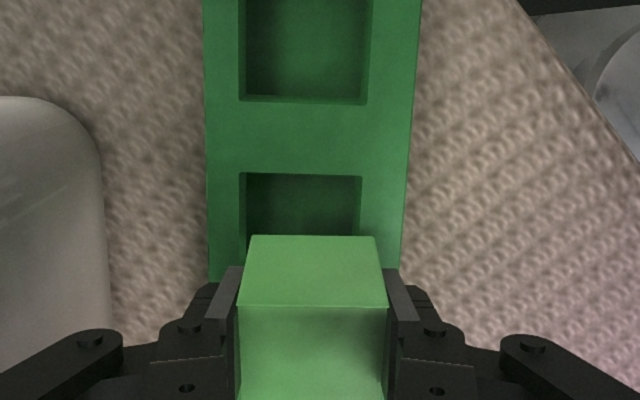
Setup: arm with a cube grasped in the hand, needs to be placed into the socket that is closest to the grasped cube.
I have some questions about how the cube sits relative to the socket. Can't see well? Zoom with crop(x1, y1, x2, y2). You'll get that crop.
crop(170, 110, 460, 400)
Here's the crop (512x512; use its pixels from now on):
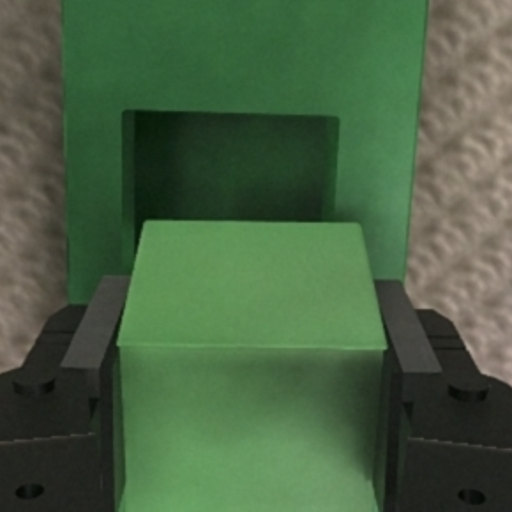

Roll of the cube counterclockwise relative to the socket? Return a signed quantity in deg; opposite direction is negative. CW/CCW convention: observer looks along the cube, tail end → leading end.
+1

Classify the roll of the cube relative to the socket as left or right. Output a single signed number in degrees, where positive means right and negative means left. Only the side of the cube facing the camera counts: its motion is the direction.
-1

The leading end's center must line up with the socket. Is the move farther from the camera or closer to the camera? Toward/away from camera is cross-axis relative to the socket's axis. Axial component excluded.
closer

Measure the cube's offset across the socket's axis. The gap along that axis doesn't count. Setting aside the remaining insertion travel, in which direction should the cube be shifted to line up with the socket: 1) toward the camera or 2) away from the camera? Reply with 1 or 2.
1

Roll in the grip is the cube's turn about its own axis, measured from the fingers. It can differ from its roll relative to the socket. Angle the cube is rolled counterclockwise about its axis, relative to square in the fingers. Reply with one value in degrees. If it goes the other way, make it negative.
0

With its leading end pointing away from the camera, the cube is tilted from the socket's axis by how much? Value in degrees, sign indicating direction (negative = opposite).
-7

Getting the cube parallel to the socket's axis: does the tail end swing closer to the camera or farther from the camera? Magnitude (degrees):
closer, 7°

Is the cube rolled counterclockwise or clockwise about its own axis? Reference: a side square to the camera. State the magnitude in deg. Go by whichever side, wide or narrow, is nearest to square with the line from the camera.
clockwise, 1°
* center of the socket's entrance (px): (228, 215)
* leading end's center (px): (251, 311)
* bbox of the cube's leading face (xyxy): [143, 218, 361, 397]
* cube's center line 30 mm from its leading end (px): (250, 426)
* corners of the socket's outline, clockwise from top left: (121, 109), (340, 116), (327, 314), (122, 310)
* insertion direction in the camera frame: [-0.03, -0.28, 0.96]
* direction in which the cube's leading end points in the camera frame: [-0.01, -0.41, 0.91]
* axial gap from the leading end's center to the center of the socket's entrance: 9 mm
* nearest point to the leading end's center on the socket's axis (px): (227, 234)
